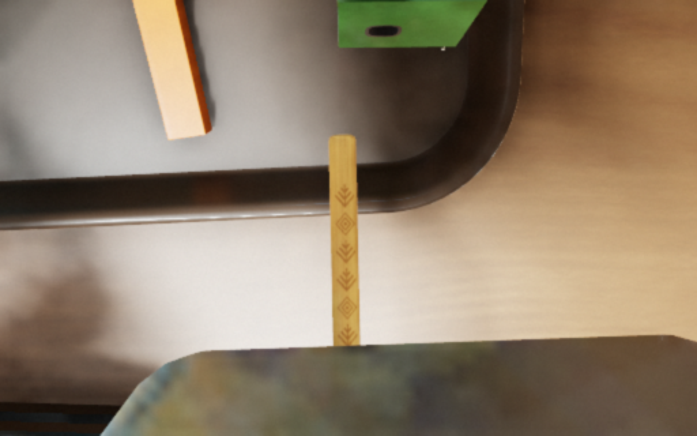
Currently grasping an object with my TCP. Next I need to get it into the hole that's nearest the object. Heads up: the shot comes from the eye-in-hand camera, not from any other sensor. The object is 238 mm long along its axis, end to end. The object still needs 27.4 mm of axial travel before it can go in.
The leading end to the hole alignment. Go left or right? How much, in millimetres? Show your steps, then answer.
Leading end at (342, 135), hole at (383, 31)
Gap along the axis ≈ 27.4 mm
Pushed straight in, it lands at (340, 27)
Its miss has a component of 42.6 px left
Scale that way ≈ 3.9 px/mm
Offset = 42.6 / 3.9 = 10.9 mm
Answer: 10.9 mm right

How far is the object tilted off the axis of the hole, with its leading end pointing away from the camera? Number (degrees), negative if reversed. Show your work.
If it were straight, the object would be seen about 82° from end-on
It's seen about 82° from end-on
Its back end leans 82 - 82 = 0°
Answer: 0

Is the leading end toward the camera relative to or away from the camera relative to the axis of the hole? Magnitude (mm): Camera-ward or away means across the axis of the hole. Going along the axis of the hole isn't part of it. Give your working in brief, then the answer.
Leading end at (342, 135), hole at (383, 31)
Gap along the axis ≈ 27.4 mm
Pushed straight in, it lands at (340, 27)
Its miss has a component of 5.2 px toward the camera
Scale that way ≈ 1.27 px/mm
Offset = 5.2 / 1.27 = 4.1 mm
Answer: 4.1 mm toward
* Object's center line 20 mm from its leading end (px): (343, 214)
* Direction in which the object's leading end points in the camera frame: [-0.02, -1.00, 0.00]
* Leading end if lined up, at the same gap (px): (384, 137)
